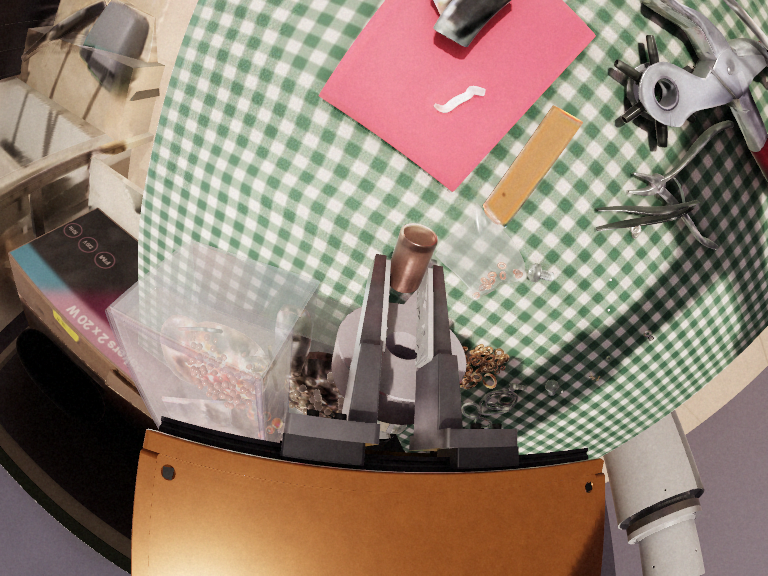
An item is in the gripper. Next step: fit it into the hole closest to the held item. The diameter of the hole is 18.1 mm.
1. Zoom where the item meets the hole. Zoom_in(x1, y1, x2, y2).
zoom_in(260, 200, 480, 420)
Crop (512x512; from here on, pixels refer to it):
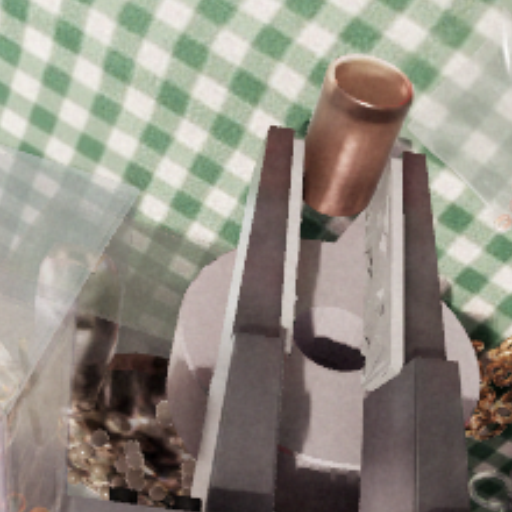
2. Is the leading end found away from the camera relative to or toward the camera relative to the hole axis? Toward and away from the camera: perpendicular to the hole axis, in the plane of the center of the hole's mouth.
Away
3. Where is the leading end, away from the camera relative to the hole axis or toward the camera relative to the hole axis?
Away
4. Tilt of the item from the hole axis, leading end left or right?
Left
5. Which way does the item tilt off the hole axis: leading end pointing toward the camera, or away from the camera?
Away
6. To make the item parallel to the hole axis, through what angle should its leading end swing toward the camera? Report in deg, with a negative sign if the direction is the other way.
9
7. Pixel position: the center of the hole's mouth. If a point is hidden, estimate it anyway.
(335, 337)
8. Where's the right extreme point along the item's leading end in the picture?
(369, 205)
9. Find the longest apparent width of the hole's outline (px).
90 px
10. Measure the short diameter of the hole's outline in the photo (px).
61 px
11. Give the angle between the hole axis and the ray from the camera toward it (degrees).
47°
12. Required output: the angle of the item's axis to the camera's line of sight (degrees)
48°
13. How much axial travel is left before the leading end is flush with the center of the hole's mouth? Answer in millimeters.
30 mm
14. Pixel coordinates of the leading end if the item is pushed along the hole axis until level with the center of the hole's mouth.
(292, 305)
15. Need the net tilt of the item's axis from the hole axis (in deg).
9°
